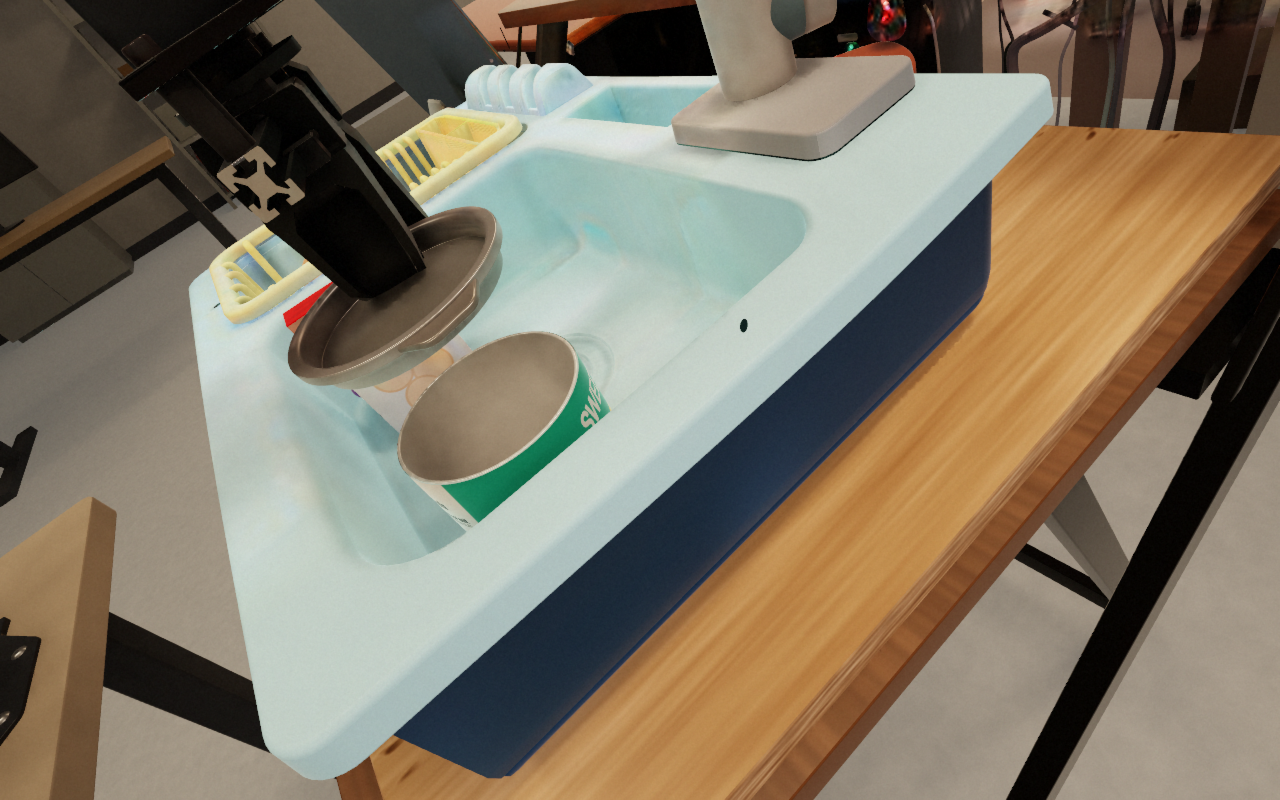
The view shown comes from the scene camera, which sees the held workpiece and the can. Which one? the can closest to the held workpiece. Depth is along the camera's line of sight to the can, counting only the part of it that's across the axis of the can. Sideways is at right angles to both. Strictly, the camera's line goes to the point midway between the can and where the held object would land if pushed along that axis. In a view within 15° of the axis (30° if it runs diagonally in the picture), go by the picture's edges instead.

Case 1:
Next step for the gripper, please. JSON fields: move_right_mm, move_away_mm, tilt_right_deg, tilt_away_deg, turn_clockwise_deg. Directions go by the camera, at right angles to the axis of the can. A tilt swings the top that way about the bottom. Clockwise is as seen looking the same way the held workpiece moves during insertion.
{"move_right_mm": 0.0, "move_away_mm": -0.4, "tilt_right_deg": 3, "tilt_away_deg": 0, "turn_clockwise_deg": 0}
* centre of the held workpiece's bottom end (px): (413, 309)
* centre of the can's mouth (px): (485, 399)
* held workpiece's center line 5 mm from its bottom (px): (400, 295)
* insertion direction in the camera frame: [0.37, 0.67, 0.64]
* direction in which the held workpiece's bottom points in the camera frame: [0.42, 0.63, 0.65]
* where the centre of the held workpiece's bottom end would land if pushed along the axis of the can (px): (485, 399)
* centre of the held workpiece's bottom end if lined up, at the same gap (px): (414, 310)
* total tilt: 3 deg
